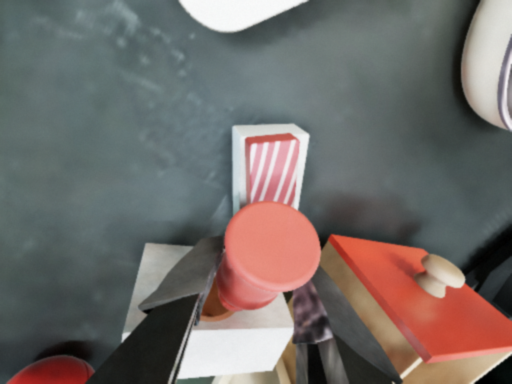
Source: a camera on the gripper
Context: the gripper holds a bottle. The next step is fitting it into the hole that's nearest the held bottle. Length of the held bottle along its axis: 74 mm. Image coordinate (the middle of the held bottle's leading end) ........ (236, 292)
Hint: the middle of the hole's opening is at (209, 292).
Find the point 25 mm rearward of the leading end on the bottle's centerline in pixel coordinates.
(245, 280)
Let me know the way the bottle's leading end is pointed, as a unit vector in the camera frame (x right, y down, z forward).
[-0.24, 0.55, 0.80]
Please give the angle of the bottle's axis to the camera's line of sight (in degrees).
16
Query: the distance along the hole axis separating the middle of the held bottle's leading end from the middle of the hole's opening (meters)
0.0058
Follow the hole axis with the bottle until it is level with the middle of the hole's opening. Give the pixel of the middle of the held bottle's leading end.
(233, 299)
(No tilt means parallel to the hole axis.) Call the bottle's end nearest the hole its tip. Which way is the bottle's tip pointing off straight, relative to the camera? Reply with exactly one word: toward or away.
away
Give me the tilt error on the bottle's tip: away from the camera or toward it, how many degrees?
Away from the camera, 28°
